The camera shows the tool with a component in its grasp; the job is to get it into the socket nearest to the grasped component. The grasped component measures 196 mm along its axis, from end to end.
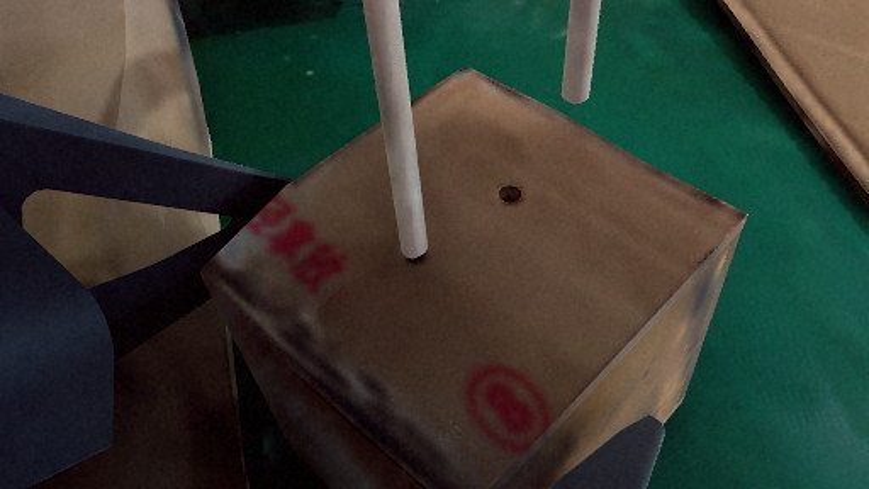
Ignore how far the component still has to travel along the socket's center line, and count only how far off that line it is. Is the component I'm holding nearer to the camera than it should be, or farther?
It's farther than it should be.
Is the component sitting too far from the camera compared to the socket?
Yes
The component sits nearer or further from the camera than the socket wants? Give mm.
Further, 2 mm.
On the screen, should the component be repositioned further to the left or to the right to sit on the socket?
It should be repositioned further to the left.
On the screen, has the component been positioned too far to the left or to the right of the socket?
It has been positioned too far to the right.
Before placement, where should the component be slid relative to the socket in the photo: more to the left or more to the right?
It should be slid more to the left.
